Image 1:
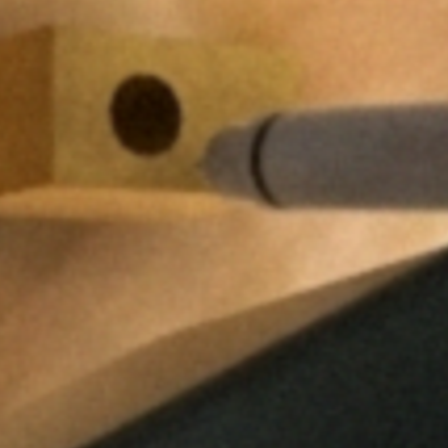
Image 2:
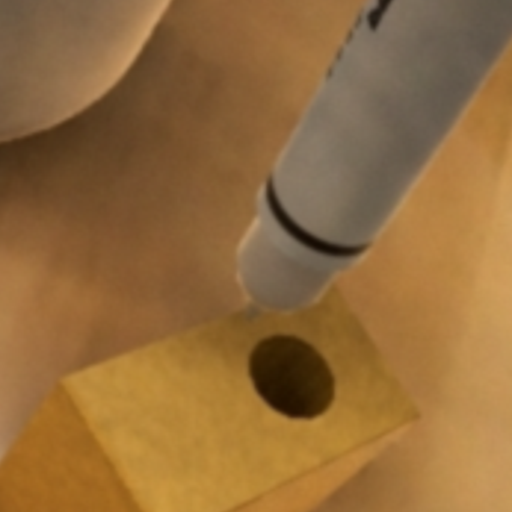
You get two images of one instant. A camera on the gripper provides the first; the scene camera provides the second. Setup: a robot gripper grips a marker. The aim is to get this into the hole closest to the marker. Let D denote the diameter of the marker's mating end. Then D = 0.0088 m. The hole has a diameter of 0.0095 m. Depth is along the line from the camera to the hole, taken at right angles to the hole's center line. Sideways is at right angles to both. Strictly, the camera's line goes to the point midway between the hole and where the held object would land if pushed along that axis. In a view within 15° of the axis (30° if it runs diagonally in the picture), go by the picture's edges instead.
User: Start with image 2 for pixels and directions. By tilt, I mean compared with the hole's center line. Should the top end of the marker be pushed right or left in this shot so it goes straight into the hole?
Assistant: Right.
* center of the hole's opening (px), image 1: [146, 115]
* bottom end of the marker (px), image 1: [196, 165]
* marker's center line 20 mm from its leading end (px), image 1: [311, 159]
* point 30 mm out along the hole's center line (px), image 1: [311, 74]
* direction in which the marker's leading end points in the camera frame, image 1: [-0.69, 0.08, 0.71]
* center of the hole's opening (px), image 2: [292, 376]
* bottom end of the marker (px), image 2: [249, 317]
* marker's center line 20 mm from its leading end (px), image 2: [337, 184]
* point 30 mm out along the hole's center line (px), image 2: [459, 205]
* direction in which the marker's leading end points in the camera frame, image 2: [-0.46, 0.50, 0.74]
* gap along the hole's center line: 4.1 mm
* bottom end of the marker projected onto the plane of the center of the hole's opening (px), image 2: [231, 338]
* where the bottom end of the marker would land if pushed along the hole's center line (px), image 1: [175, 169]
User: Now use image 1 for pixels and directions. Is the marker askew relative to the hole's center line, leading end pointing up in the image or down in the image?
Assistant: up
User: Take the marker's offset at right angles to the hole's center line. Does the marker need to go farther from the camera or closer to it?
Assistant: Closer to the camera, by 2.2 mm.
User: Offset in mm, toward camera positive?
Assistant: -2.2 mm
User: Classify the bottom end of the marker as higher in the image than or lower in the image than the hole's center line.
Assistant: lower
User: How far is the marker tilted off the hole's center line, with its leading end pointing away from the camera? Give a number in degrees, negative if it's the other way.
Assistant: -1
